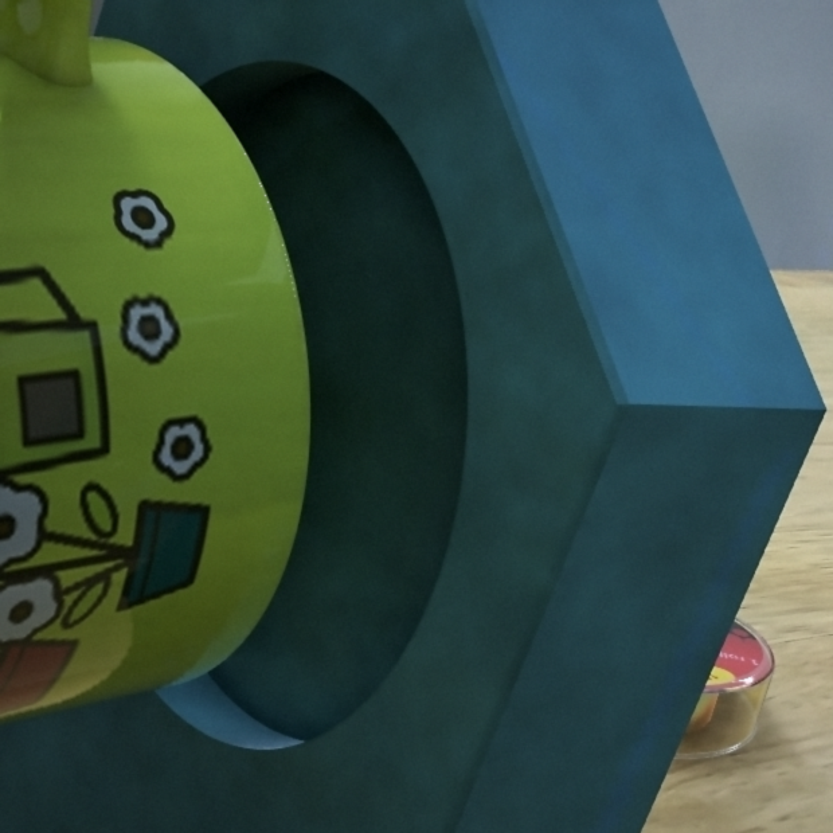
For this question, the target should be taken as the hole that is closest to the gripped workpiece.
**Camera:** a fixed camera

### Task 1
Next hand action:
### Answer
Swing the gripped workpiece's rear end 8° up in the image, pivoting on its leading end. Shift the gripped workpiece 5 mm down in the image and 12 mm closer to the camera. Then slide it straight in.
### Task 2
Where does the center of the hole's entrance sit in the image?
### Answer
[250, 404]
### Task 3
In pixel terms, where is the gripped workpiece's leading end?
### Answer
[119, 364]
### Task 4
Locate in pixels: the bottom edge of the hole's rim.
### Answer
[240, 747]
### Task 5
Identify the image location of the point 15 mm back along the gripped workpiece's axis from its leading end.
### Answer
[16, 376]
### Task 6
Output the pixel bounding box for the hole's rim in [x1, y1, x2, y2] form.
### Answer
[71, 63, 467, 748]
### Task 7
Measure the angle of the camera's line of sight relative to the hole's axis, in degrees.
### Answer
56°
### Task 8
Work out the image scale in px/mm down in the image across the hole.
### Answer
7.7
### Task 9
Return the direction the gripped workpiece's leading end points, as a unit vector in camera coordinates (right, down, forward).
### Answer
[0.70, -0.12, 0.70]
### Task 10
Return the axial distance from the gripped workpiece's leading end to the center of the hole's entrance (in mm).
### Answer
12 mm
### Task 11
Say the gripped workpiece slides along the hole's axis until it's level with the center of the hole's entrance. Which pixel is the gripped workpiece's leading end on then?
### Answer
[198, 367]
